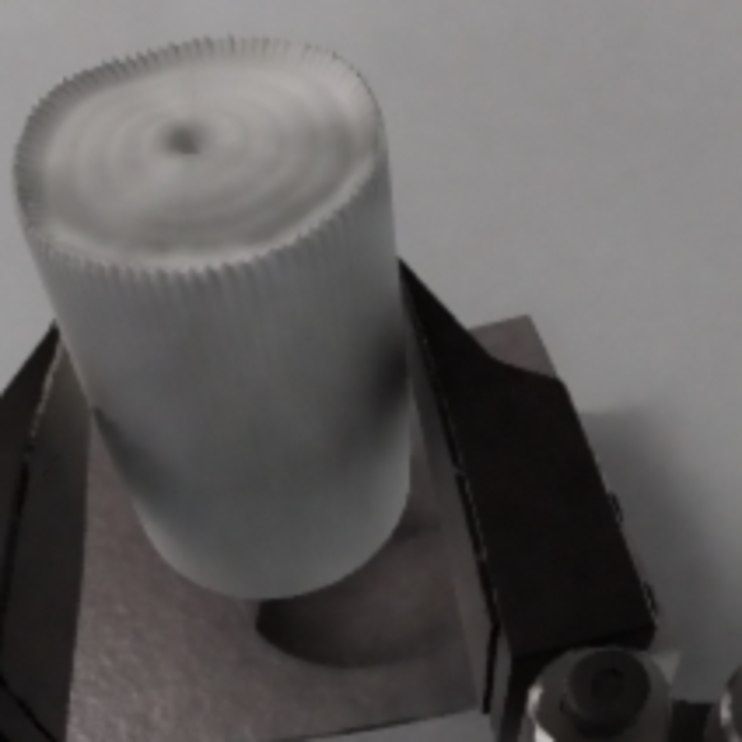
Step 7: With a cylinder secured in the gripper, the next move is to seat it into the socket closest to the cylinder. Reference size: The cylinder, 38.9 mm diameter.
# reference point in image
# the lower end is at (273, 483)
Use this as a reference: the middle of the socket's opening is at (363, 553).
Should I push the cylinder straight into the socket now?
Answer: No. Tilt the cylinder's top 10 deg away from the camera, pivoting on its lower end. Shift the cylinder 10.3 mm right and 2.0 mm toward the camera. Then push it straight in.

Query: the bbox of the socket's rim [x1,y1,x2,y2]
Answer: [231, 455, 498, 668]

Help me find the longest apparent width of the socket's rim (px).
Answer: 269

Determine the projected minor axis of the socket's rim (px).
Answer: 209

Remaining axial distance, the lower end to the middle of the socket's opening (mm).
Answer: 18.7 mm

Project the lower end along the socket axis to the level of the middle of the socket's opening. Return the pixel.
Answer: (294, 559)

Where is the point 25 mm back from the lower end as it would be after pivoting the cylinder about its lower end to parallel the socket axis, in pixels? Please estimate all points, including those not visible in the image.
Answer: (238, 355)

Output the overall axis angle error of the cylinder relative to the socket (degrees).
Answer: 10
